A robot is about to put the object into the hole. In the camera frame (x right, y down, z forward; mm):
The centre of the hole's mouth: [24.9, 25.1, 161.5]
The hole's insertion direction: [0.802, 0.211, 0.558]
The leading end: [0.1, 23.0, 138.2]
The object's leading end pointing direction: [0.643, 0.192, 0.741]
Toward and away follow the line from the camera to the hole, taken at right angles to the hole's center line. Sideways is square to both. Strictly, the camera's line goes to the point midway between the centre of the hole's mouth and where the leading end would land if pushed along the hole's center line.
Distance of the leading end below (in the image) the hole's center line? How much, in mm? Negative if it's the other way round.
5
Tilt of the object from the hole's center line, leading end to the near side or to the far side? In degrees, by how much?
13.9° to the far side
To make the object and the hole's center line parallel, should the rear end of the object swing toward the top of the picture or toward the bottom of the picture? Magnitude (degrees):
1.1° up
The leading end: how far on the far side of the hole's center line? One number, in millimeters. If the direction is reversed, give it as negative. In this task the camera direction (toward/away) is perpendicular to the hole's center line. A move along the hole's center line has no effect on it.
-5
